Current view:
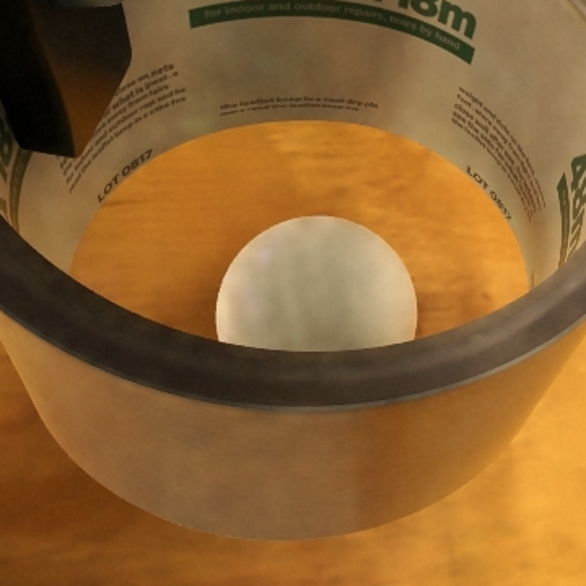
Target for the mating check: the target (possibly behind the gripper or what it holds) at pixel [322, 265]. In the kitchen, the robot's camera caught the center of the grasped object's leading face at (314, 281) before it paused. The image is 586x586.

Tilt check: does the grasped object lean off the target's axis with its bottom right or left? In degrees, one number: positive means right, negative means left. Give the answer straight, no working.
-1
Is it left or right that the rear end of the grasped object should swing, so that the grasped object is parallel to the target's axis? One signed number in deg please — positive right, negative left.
-1
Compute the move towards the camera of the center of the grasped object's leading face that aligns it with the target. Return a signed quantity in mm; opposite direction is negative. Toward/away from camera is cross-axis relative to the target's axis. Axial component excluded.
-5
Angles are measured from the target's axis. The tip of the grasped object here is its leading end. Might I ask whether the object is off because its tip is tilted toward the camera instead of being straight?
Yes
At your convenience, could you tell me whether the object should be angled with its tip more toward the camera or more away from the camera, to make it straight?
Away
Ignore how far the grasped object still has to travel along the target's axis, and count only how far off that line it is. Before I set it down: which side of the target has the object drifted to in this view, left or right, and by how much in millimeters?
Left, 1 millimeter
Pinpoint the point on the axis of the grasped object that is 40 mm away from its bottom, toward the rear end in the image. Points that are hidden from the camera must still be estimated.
(326, 124)
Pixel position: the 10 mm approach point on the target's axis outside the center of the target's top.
(324, 235)
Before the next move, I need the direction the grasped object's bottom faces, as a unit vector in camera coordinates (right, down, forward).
[-0.20, 0.56, 0.80]
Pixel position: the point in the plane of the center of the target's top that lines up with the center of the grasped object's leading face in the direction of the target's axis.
(314, 288)
